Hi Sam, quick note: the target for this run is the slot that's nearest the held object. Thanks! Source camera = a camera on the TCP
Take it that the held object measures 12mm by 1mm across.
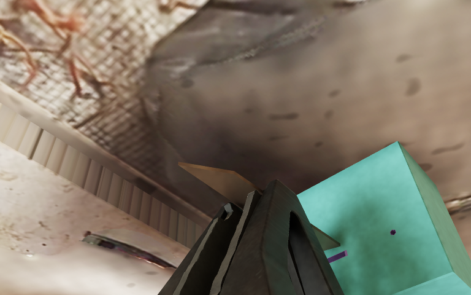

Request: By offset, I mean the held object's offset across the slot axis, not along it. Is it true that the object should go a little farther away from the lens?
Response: No

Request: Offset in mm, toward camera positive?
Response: -2.6 mm

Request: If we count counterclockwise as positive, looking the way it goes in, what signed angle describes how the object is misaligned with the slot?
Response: -10°

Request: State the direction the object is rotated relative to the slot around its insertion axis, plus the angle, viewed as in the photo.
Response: clockwise, 10°

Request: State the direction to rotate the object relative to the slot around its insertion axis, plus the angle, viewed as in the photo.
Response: counterclockwise, 10°

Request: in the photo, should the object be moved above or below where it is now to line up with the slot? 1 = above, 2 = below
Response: 2

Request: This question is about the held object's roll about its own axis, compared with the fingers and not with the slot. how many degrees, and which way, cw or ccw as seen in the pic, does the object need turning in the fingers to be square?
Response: 8° ccw

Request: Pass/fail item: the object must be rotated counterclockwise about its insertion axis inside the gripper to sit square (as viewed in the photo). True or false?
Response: True

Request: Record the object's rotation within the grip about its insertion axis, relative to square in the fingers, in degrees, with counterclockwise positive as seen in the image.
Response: -8°

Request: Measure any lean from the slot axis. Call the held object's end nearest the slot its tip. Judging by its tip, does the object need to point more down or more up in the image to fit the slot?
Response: down
